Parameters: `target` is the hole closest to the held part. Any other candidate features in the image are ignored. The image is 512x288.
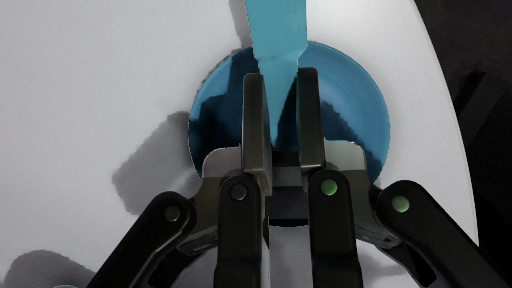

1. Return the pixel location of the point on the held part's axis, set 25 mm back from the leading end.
(284, 113)

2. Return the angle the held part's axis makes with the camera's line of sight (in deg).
33

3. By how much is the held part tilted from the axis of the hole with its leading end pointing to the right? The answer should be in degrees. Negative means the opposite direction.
0

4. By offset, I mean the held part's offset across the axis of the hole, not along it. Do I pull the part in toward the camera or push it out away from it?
Push it out away from the camera, 3 mm.

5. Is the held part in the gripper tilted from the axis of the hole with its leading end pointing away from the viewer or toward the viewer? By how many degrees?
4° away

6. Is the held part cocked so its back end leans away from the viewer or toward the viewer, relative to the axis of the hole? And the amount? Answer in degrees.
4° toward

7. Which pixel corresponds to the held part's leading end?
(288, 149)

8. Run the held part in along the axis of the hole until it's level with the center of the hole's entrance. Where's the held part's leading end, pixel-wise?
(290, 164)

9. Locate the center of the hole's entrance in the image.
(288, 158)
